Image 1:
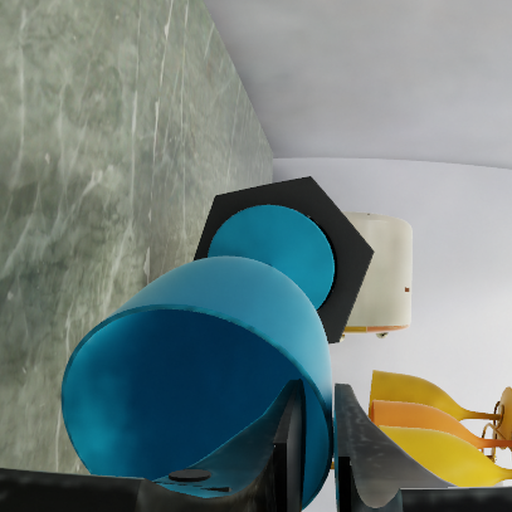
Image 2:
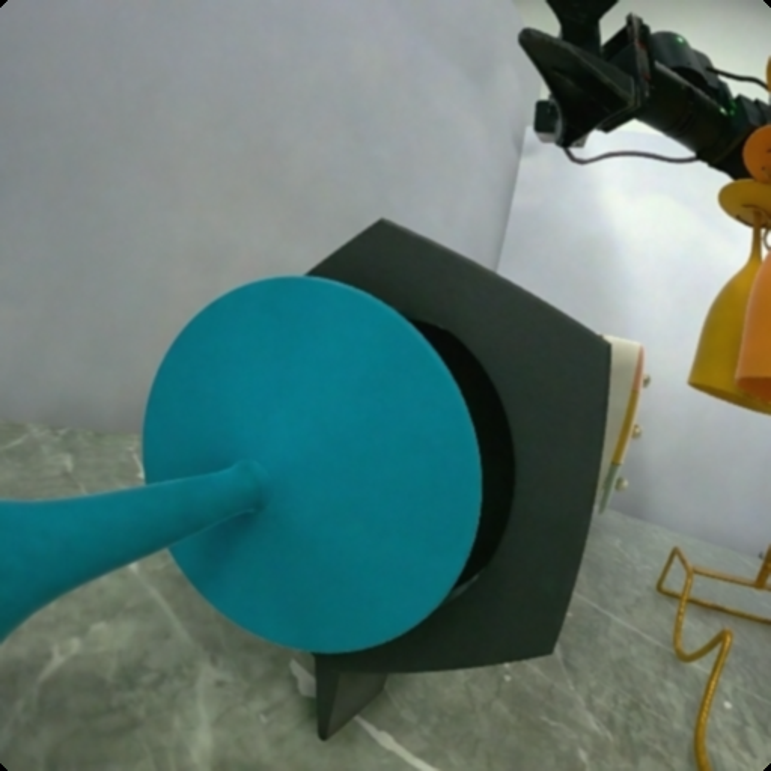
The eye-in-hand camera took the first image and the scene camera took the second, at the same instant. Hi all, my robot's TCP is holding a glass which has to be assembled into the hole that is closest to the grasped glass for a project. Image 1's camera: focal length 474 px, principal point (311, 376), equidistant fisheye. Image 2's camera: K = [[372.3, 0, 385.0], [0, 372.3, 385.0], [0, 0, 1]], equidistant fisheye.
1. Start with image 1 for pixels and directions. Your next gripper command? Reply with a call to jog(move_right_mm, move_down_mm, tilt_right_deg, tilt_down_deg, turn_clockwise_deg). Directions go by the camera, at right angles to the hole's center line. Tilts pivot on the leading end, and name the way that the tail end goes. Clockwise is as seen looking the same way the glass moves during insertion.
jog(1.1, 0.7, 0, -16, 0)
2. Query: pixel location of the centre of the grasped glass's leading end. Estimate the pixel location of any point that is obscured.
(269, 267)
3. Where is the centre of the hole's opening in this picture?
(276, 267)
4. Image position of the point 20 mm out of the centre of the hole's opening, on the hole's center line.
(272, 268)
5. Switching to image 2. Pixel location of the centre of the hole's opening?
(347, 466)
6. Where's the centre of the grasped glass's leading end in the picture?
(273, 478)
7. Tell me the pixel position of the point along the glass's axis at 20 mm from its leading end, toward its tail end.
(201, 502)
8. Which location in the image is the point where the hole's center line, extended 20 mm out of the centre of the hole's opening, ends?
(286, 473)
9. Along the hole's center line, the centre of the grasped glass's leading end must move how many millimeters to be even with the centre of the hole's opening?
23 mm
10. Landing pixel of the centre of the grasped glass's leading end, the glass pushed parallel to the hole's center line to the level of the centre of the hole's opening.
(343, 469)
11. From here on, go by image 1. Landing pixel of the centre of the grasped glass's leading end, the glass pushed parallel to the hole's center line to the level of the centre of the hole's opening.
(275, 266)
